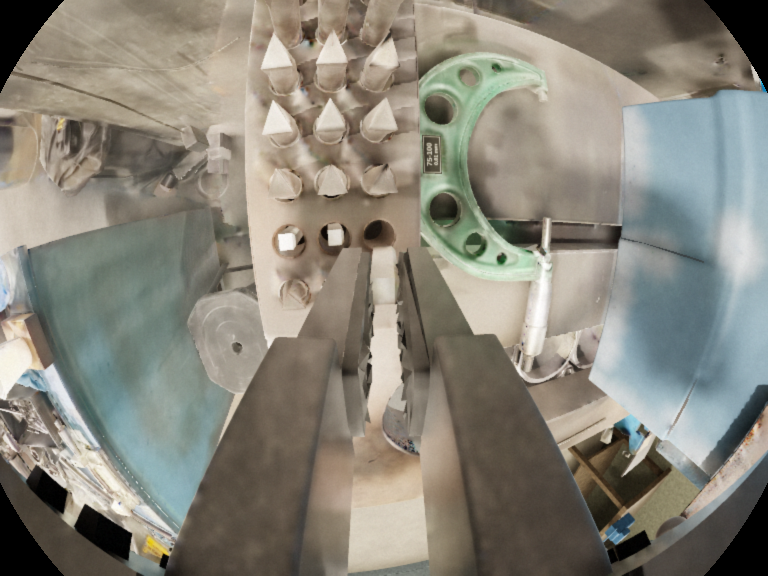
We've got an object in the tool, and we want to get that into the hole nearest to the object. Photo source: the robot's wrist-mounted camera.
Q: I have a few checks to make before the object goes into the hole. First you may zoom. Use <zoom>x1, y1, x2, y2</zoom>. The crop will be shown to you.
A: <zoom>320, 180, 460, 320</zoom>
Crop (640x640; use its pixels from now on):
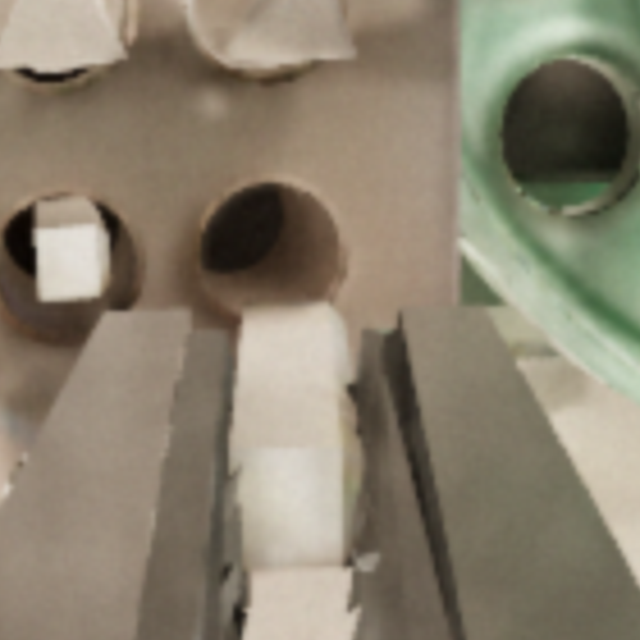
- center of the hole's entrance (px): (271, 253)
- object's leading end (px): (294, 347)
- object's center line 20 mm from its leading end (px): (296, 478)
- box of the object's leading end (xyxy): [244, 300, 343, 394]
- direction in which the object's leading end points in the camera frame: [0.00, -0.41, 0.91]
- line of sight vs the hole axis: 12°
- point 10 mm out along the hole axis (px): (294, 271)
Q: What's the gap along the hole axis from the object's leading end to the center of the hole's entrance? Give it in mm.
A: Can't tell exactly from nearly end-on: about 26 to 38 mm. A look from the side would settle it.
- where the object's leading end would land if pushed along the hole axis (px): (228, 276)
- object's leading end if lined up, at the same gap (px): (352, 316)
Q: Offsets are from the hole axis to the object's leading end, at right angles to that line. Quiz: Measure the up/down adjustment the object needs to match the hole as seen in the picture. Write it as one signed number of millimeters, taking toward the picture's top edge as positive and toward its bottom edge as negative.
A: +1.8 mm
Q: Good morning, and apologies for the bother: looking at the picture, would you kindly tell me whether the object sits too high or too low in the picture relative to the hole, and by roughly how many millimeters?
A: Too low, by 1.8 mm
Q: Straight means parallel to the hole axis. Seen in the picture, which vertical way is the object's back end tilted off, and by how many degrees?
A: Down, 6°
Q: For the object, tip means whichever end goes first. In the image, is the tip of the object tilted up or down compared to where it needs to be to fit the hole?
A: up
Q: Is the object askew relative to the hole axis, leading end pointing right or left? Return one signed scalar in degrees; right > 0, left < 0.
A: 10
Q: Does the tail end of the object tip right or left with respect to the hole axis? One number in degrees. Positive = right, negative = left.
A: -10
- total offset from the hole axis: 4.0 mm
